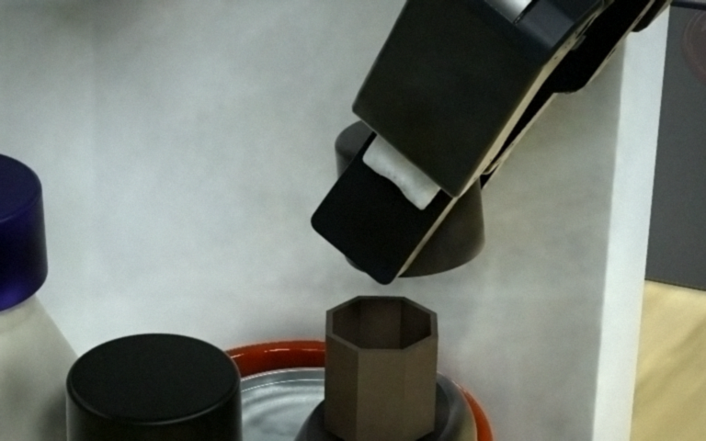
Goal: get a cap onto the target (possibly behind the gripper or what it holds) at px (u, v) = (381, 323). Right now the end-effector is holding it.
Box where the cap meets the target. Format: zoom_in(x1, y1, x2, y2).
zoom_in(290, 140, 550, 400)
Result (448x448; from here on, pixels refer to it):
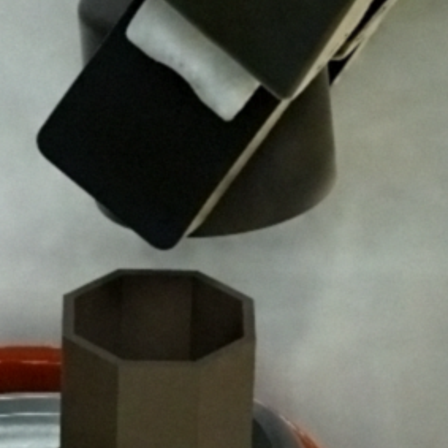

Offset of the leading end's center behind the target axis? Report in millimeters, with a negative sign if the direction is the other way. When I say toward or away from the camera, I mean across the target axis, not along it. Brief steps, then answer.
Leading end at (216, 187), target at (158, 316)
Gap along the axis ≈ 11.1 mm
Pushed straight on, it lands at (213, 265)
Its miss has a component of 52.3 px away from the viewer
Scale that way ≈ 4.05 px/mm
Offset = 52.3 / 4.05 = 12.9 mm
Answer: 12.9

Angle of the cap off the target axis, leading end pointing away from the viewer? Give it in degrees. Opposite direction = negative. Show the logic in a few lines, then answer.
If it were straight, the cap would be seen about 61° from end-on
It's seen about 66° from end-on
Its upper end leans 66 - 61 = 5° away from the viewer, so its leading end points toward the viewer
Answer: -5

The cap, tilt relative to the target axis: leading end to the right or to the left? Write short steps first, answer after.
Leading end at (216, 187)
10 mm back along its center line: (207, 113)
If it were straight, that would be at (218, 115)
The difference has a component of 10.9 px to the left
At about 8.17 px/mm, that's 10.9 / 8.17 = 1.3 mm
Its upper end leans asin(1.3 / 10) = 7° that way, so its leading end points to the right
Answer: Right
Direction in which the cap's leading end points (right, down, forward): [0.11, 0.91, 0.39]
